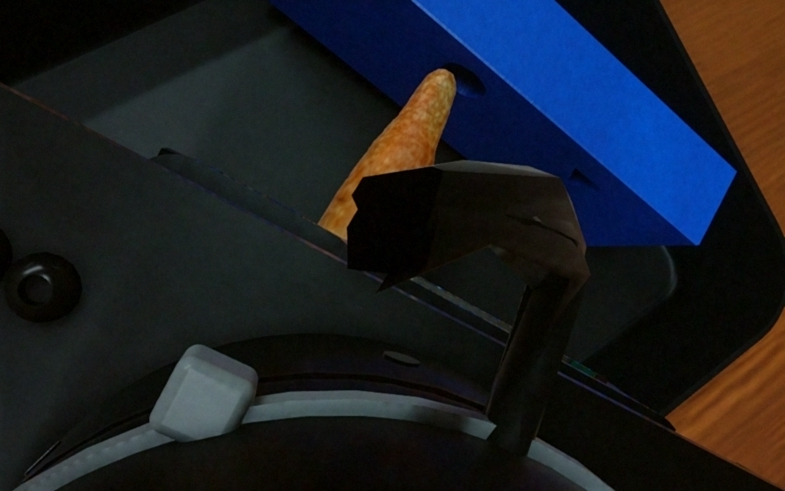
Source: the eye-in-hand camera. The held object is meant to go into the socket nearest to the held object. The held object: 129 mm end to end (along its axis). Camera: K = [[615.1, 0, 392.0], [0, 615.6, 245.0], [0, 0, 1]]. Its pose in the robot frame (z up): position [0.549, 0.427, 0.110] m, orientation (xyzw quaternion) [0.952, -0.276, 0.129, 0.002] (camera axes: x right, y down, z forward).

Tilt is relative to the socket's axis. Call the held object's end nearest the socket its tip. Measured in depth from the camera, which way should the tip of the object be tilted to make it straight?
Away from the camera
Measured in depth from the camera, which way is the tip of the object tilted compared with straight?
Toward the camera
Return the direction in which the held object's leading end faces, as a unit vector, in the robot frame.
[0.86, 0.50, 0.09]
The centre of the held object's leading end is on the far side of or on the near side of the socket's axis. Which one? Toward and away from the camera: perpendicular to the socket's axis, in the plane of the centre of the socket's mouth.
near side
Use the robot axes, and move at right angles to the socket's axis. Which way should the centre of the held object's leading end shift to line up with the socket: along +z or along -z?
-z
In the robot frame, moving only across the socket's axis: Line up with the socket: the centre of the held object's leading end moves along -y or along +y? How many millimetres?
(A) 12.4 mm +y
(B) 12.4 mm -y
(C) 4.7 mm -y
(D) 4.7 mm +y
C
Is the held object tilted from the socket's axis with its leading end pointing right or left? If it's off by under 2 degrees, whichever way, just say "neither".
left
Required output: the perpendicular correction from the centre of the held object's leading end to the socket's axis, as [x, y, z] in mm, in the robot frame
[2.2, -4.7, -6.1]
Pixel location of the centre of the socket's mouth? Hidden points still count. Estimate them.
(462, 81)
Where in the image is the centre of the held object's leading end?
(448, 70)
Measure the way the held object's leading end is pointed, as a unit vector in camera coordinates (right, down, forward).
[0.46, -0.89, 0.09]
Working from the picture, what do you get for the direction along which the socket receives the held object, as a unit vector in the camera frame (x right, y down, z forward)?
[0.52, -0.83, 0.19]
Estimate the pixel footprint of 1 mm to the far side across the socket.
1.8
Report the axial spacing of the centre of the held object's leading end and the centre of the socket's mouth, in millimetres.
3.2 mm
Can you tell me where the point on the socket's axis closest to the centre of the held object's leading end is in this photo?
(456, 90)
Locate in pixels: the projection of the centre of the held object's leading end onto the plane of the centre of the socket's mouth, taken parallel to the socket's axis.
(454, 60)
